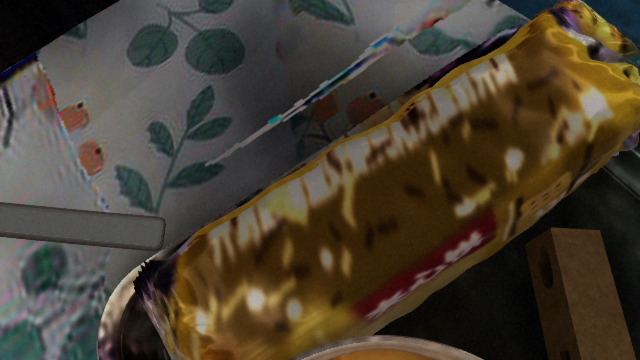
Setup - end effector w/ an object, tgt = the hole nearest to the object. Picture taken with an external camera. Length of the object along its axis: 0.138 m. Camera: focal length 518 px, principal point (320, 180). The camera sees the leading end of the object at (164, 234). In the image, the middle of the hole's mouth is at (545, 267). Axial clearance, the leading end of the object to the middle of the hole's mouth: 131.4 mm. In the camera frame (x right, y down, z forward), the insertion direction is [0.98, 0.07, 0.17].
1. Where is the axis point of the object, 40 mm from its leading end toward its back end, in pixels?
(30, 220)

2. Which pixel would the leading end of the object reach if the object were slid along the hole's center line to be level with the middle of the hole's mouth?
(530, 252)

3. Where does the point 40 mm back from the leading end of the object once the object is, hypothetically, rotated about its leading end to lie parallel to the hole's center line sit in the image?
(33, 228)

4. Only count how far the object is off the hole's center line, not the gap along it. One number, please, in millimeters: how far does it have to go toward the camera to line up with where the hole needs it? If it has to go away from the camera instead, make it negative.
+9.1 mm

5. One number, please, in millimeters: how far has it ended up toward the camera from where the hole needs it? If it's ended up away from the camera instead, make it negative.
-9.1 mm

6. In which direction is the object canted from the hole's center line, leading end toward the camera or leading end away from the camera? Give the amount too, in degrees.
away, 5°

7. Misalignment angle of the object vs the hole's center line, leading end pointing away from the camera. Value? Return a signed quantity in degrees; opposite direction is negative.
5

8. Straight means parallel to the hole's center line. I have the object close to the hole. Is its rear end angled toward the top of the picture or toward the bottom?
Top

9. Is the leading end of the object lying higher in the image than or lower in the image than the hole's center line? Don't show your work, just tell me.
higher

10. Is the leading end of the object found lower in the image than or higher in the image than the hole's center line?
higher
